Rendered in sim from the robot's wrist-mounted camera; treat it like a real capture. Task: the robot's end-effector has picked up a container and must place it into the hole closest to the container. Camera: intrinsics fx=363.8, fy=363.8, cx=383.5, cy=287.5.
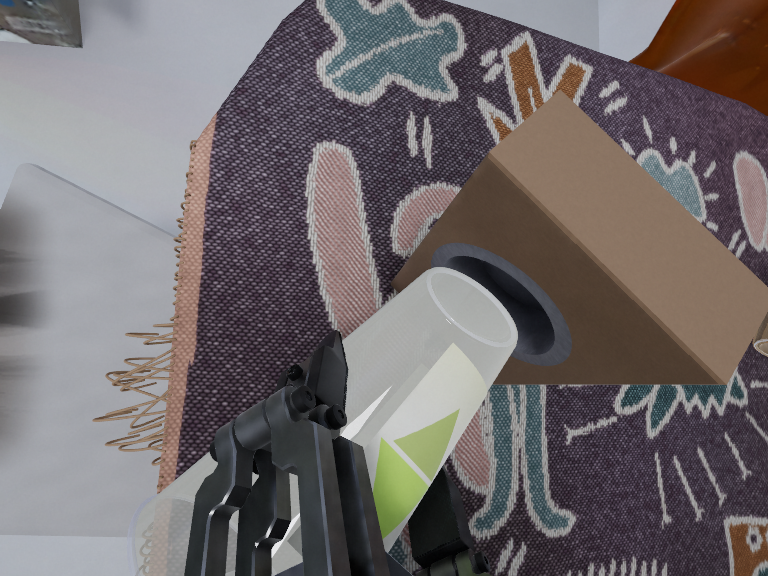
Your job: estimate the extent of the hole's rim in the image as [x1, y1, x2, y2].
[441, 256, 554, 354]
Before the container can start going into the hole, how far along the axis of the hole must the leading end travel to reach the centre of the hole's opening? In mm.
3 mm
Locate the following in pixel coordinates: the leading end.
[468, 304]
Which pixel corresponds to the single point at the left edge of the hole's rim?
[443, 264]
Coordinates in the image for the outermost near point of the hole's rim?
[518, 281]
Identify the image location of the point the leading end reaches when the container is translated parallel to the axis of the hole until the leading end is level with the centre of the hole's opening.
[472, 300]
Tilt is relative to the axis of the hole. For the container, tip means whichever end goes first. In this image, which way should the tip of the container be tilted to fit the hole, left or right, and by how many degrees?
Right, 3.0 degrees
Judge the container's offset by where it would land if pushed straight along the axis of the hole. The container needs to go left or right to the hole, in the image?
Right
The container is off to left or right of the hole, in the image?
Left
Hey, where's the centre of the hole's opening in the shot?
[492, 307]
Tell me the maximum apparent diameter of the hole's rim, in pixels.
136 px
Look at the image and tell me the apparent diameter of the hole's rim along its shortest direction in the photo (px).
62 px
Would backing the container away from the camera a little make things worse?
Yes
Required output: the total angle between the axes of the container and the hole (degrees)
3.1 degrees
